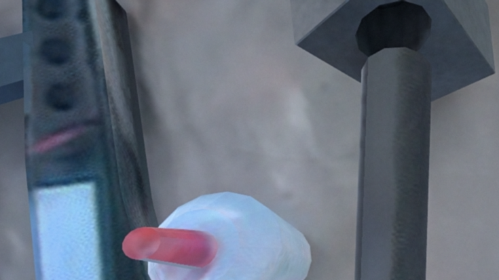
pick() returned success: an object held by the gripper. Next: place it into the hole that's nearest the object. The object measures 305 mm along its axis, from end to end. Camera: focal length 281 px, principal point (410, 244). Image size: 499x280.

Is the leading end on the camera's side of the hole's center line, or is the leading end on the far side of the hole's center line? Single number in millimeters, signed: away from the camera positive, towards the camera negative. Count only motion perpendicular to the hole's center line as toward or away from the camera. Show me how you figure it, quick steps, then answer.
Leading end at (396, 73), hole at (393, 35)
Gap along the axis ≈ 16.9 mm
Pushed straight in, it lands at (393, 41)
Its miss has a component of 6.2 px away from the camera
Scale that way ≈ 1.47 px/mm
Offset = 6.2 / 1.47 = 4.2 mm
So: 4.2
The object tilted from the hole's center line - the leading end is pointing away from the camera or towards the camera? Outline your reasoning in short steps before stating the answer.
If it were straight, the object would be seen about 58° from end-on
It's seen about 55° from end-on
Its tail end leans 58 - 55 = 3° towards the camera, so its leading end points away from the camera
So: away
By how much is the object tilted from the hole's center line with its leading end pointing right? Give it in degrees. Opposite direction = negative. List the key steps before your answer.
Leading end at (396, 73)
50 mm back along its center line: (394, 168)
If it were straight, that would be at (407, 169)
The difference has a component of 12.2 px left
At about 1.97 px/mm, that's 12.2 / 1.97 = 6.2 mm
Its tail end leans asin(6.2 / 50) = 7° that way, so its leading end points right
So: 7
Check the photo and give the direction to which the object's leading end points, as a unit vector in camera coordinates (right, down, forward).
[0.02, -1.00, 0.07]
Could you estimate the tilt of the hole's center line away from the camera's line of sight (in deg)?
53
